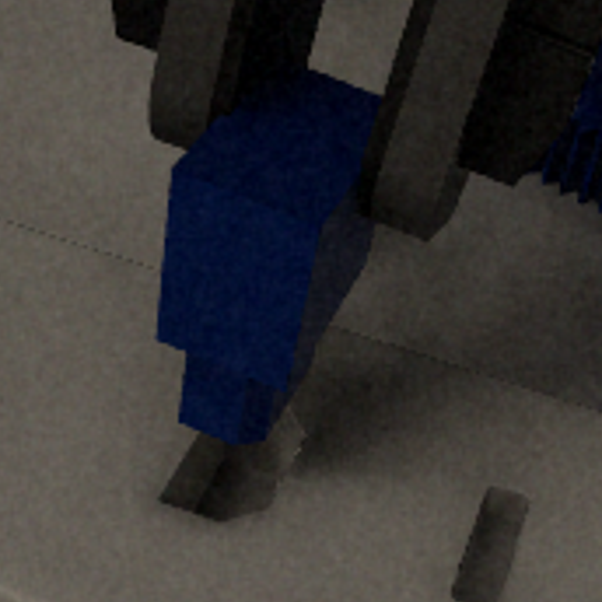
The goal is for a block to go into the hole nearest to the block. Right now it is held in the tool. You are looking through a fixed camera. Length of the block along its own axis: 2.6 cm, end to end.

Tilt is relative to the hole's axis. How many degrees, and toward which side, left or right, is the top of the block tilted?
4 degrees, right
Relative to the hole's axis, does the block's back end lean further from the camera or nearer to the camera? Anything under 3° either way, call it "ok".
ok
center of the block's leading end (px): x=251, y=386
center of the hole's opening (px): x=240, y=454
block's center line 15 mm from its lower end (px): x=275, y=254
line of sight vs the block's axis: 49°
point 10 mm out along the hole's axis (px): x=246, y=379
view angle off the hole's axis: 45°
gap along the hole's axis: 9 mm
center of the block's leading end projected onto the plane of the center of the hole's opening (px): x=245, y=451
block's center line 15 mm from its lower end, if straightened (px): x=263, y=254
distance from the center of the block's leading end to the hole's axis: 1 mm
